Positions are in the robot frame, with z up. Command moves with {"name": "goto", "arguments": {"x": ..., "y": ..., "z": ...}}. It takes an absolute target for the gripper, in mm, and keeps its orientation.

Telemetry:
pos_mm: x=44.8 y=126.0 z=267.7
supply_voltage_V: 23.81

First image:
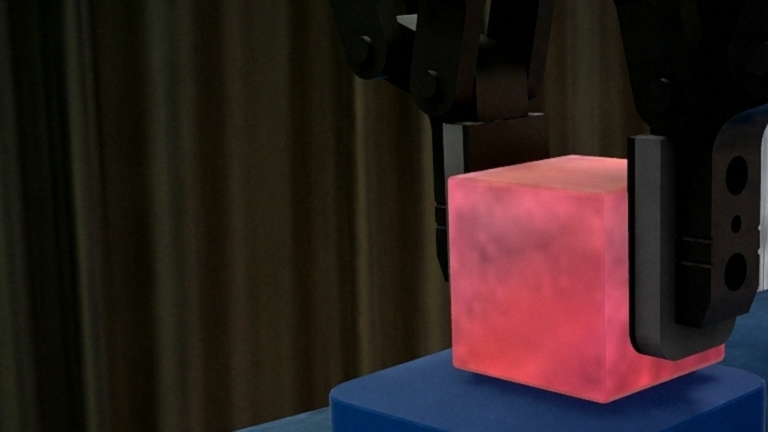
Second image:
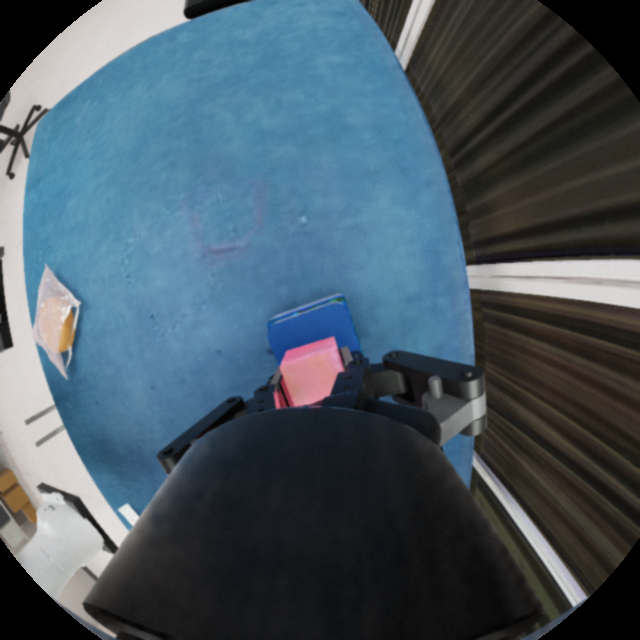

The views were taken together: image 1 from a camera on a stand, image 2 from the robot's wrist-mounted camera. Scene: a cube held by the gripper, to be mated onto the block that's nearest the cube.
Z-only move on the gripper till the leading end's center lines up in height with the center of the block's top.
{"name": "goto", "arguments": {"x": 44.8, "y": 126.0, "z": 265.2}}
